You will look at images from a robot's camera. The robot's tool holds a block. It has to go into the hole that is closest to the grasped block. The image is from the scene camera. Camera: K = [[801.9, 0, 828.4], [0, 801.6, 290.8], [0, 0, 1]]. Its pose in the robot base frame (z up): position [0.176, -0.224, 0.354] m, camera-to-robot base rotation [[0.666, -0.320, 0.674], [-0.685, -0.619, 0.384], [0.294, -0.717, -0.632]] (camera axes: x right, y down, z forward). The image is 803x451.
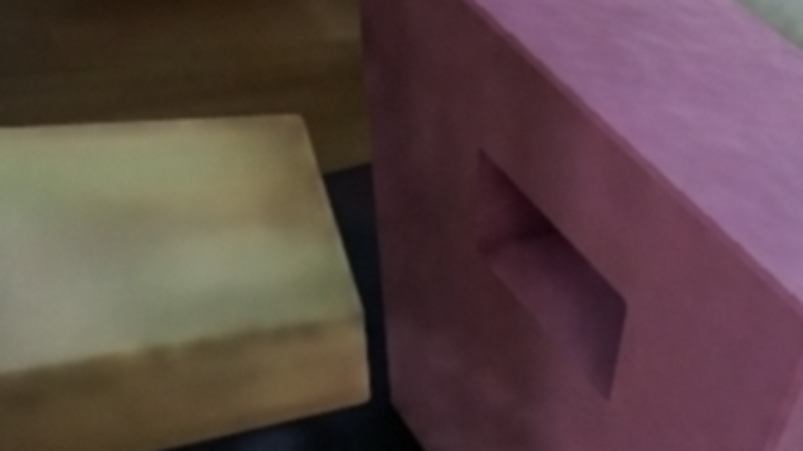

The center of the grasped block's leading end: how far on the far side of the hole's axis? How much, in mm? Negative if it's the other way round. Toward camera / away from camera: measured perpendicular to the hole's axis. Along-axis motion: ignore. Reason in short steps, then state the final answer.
Leading end at [336, 255], hole at [543, 273]
Gap along the axis ≈ 15.1 mm
Pushed straight in, it lands at [489, 214]
Its miss has a component of 30.6 px farther from the camera
Scale that way ≈ 4.1 px/mm
Offset = 30.6 / 4.1 = 7.5 mm
So: 7.5
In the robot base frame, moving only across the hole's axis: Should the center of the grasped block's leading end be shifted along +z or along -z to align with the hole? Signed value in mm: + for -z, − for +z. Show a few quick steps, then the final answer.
Move down in the image ≈ 7.4 mm, along [0.00, -0.71, -0.70]
Move farther from the camera ≈ -7.5 mm, along [0.00, 0.70, -0.71]
z: 7.4 × -0.7 + -7.5 × -0.71 = 0.1 mm
So: -0.1
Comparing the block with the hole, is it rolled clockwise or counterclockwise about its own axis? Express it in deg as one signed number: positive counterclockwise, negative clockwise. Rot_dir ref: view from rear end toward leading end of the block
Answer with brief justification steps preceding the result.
Across its leading end, its midline runs from [308, 164] to [368, 361]
Matched to the hole, that would run from [309, 175] to [367, 350]
So it's rolled about 6° clockwise
So: -6
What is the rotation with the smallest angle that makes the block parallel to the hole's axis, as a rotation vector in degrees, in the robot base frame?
[0, 0, 12]
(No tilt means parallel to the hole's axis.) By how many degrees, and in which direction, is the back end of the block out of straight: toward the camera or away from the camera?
9°, away from the camera
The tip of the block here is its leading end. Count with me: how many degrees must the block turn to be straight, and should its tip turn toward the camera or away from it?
9 degrees, away from the camera.
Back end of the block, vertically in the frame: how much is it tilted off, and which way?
9°, up
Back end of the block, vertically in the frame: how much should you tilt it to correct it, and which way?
9°, down
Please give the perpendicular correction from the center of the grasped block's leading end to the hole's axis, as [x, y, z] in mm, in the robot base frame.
[0.0, -10.5, 0.2]
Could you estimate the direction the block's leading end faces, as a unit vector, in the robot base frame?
[0.98, -0.21, 0.00]
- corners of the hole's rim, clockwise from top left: [478, 145], [628, 302], [608, 404], [476, 250]
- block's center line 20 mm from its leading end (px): [47, 295]
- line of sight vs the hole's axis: 65°
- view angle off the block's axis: 85°
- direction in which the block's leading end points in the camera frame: [0.79, -0.18, 0.58]
